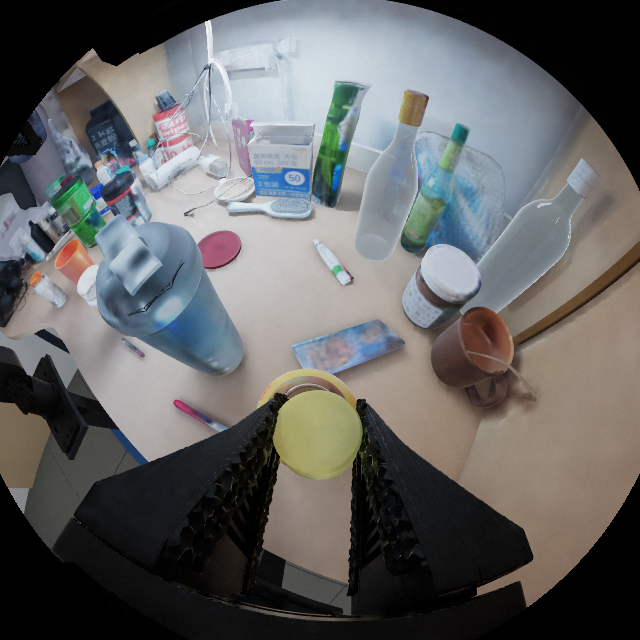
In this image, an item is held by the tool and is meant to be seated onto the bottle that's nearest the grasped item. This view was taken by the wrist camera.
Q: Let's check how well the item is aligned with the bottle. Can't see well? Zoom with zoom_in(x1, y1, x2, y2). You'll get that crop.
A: zoom_in(230, 360, 400, 530)
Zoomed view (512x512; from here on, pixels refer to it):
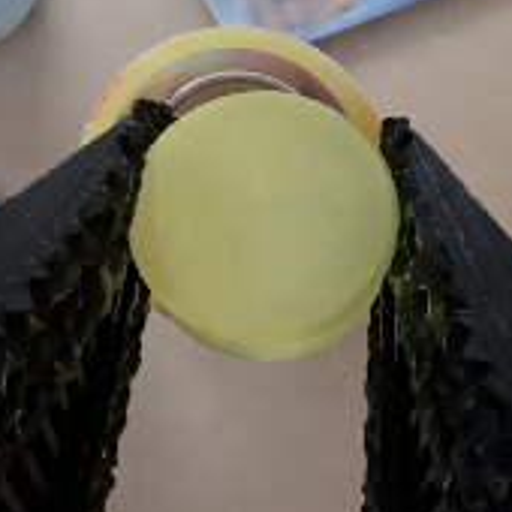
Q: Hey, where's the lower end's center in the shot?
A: x=266, y=245
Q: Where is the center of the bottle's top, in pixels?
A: x=237, y=161
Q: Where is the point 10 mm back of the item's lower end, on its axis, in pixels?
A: x=264, y=225
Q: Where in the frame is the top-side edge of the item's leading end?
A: x=267, y=137
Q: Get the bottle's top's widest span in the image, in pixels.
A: 182 px
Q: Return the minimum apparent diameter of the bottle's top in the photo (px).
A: 174 px
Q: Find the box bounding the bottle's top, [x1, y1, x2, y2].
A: [147, 73, 327, 249]
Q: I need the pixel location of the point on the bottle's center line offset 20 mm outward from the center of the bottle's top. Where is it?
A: x=239, y=149
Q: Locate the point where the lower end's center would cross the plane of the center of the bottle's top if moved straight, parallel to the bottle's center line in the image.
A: x=264, y=243
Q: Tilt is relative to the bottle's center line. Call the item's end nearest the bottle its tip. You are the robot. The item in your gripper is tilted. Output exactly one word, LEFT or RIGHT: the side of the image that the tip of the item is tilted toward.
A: RIGHT
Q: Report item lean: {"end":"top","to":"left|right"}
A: {"end":"top","to":"left"}
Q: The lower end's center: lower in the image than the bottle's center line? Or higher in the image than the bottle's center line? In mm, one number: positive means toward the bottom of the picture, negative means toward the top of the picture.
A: 11.5
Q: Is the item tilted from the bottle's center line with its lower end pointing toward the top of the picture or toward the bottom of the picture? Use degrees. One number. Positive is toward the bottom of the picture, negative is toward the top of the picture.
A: 16
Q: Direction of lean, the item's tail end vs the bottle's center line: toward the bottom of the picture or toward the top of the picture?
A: up
